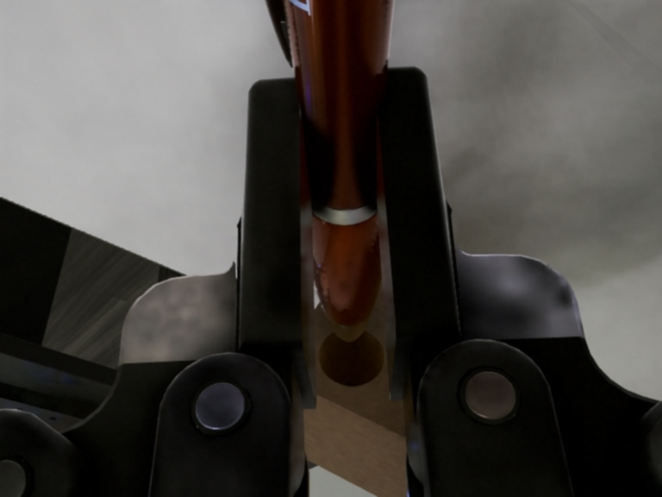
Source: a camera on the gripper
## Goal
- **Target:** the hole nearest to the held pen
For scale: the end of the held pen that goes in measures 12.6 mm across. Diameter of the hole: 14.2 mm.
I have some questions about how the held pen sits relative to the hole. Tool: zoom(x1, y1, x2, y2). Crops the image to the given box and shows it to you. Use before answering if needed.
zoom(240, 120, 520, 400)
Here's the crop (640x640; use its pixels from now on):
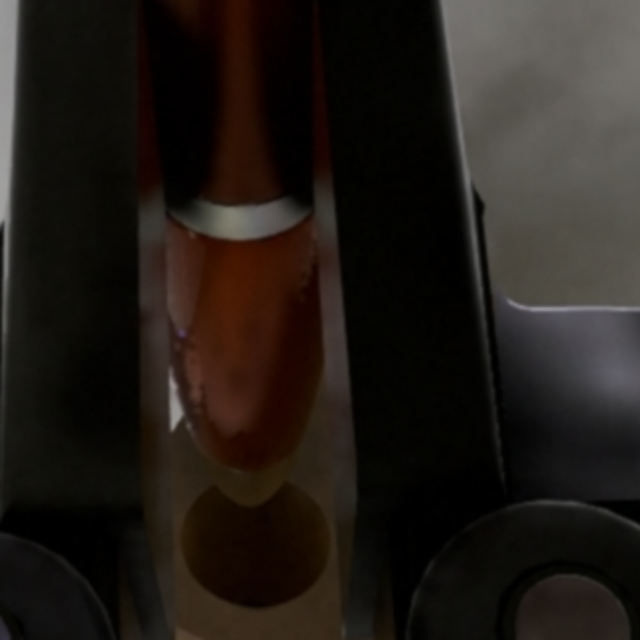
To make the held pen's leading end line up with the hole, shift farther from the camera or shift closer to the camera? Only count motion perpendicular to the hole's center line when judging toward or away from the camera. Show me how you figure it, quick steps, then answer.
Leading end at (249, 488), hole at (255, 539)
Gap along the axis ≈ 2.7 mm
Pushed straight in, it lands at (249, 503)
Its miss has a component of 36.0 px farther from the camera
Scale that way ≈ 9.32 px/mm
Offset = 36.0 / 9.32 = 3.9 mm
Answer: closer
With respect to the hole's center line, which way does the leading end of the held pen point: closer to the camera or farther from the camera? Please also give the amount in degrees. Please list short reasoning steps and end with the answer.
Leading end at (249, 488)
50 mm back along its center line: (237, 190)
If it were straight, that would be at (253, 122)
The difference has a component of 64.1 px closer to the camera
At about 10.97 px/mm, that's 64.1 / 10.97 = 5.8 mm
Its rear end leans asin(5.8 / 50) = 7° that way, so its leading end points farther from the camera
Answer: 7° farther
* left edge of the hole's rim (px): (180, 537)
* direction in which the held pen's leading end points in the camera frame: [0.04, 0.51, 0.86]
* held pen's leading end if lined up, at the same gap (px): (255, 525)
